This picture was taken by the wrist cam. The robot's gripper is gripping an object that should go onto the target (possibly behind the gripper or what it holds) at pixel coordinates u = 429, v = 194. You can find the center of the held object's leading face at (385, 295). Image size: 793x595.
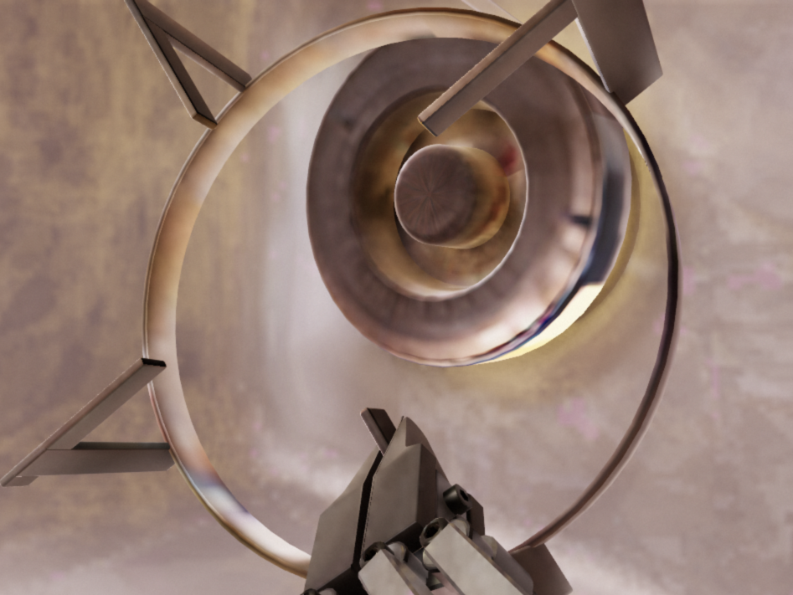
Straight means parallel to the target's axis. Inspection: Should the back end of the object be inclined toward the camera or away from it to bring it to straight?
The back end should be inclined 9° away from the camera.
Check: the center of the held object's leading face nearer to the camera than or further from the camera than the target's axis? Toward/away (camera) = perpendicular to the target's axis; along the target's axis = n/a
nearer
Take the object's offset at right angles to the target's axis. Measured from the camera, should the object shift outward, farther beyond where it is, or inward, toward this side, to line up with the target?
Outward
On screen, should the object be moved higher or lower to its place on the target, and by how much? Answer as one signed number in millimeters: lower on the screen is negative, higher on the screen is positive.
+37.4 mm
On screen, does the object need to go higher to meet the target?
Yes
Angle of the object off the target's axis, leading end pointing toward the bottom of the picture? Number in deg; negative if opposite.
13
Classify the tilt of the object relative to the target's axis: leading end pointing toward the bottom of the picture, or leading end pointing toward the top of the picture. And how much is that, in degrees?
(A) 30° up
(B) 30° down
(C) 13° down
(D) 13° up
C
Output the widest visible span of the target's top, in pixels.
277 px
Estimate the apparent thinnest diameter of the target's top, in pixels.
230 px
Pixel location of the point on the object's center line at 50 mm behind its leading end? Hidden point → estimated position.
(307, 263)
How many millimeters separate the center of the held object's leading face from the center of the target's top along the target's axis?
61.8 mm
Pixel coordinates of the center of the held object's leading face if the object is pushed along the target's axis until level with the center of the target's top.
(477, 288)
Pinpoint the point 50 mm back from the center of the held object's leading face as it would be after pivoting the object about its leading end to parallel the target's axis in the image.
(281, 302)
